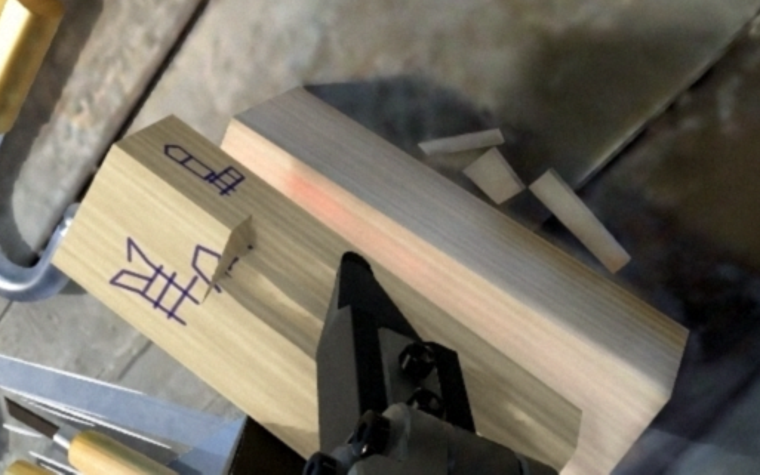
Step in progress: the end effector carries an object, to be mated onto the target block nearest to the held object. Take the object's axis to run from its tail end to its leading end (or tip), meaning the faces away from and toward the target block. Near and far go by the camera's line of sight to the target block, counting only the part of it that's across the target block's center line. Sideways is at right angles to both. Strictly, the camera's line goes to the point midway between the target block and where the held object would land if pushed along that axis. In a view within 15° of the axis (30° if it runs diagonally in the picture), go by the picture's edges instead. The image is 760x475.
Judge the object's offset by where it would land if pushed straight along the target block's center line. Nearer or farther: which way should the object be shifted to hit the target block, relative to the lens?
Nearer
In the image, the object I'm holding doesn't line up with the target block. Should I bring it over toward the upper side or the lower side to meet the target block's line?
lower
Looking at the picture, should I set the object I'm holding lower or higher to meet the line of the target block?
lower
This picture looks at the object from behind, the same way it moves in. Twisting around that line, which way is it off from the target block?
Clockwise.
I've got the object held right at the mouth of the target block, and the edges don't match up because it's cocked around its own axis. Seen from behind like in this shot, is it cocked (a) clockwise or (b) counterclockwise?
a
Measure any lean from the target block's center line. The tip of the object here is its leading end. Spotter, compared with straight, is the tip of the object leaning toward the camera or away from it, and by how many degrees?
Away from the camera, 9°
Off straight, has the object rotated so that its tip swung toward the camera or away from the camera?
Away from the camera
